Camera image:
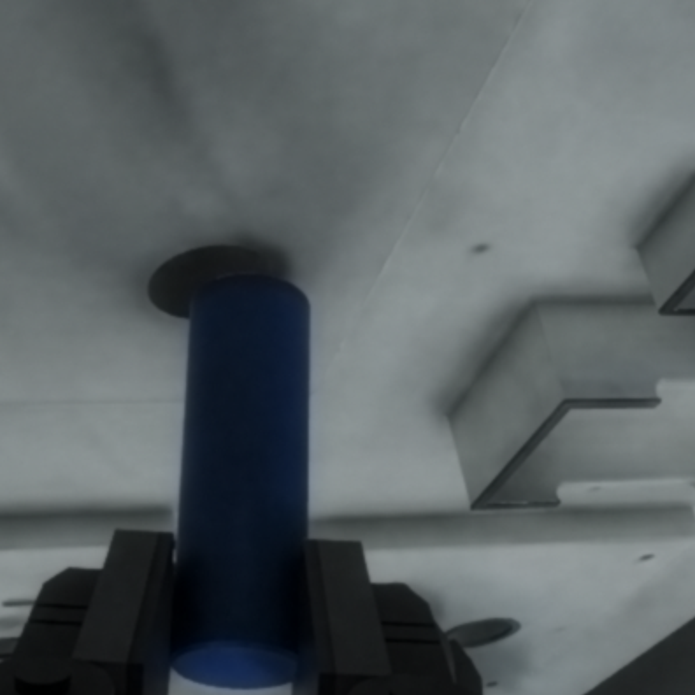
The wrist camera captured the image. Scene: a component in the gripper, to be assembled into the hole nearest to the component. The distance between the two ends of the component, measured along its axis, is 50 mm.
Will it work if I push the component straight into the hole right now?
Not yet. Swing the component's rear end 11° to the right, pivoting on its leading end. Move the component 4.7 mm to the left. Then push it straight in.
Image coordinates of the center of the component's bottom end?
(250, 305)
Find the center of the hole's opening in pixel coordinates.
(210, 284)
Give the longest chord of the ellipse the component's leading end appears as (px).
120
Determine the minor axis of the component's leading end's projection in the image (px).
67
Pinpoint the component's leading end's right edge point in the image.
(310, 303)
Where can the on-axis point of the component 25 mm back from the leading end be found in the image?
(243, 473)
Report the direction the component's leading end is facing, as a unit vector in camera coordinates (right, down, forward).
[0.05, -0.88, 0.46]
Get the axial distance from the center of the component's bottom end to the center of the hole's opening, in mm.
4.1
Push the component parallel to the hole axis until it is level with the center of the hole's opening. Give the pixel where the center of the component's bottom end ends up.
(245, 279)
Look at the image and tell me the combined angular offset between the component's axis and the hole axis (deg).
11
